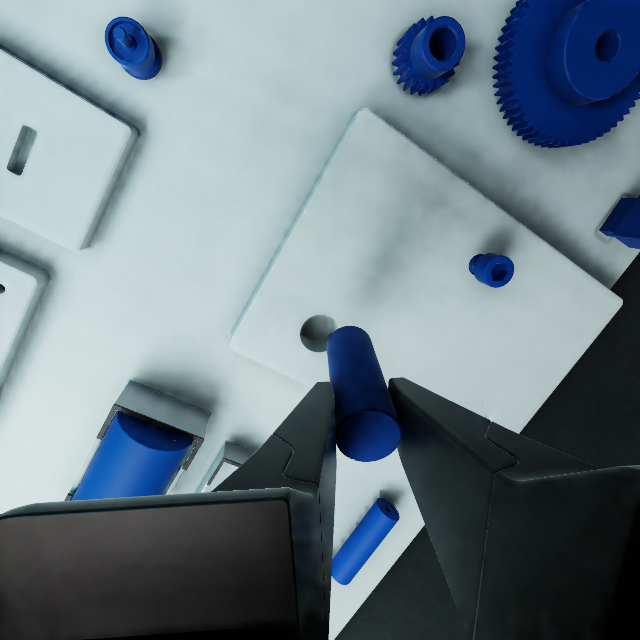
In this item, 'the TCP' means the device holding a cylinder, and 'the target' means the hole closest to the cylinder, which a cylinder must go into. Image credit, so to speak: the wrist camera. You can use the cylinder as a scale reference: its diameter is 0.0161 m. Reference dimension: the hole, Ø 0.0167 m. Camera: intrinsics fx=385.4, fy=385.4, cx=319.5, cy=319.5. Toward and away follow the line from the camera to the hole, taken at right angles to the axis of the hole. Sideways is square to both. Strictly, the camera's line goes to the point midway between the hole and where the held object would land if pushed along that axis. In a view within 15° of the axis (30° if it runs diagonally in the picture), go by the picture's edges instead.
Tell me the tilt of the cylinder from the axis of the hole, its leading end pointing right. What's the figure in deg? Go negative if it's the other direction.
8
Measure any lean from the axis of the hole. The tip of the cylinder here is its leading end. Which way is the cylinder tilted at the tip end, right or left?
Right
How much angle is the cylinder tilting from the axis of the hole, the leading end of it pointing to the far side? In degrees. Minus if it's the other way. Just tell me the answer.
-1
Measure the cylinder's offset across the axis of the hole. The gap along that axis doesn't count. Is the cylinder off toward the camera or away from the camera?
toward the camera
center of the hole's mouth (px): (320,333)
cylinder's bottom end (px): (349,345)
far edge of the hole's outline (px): (328,350)
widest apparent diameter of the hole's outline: 40 px
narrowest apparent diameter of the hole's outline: 37 px
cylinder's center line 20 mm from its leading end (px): (355,374)
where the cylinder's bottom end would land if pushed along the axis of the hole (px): (336,322)
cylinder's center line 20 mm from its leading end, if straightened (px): (362,370)
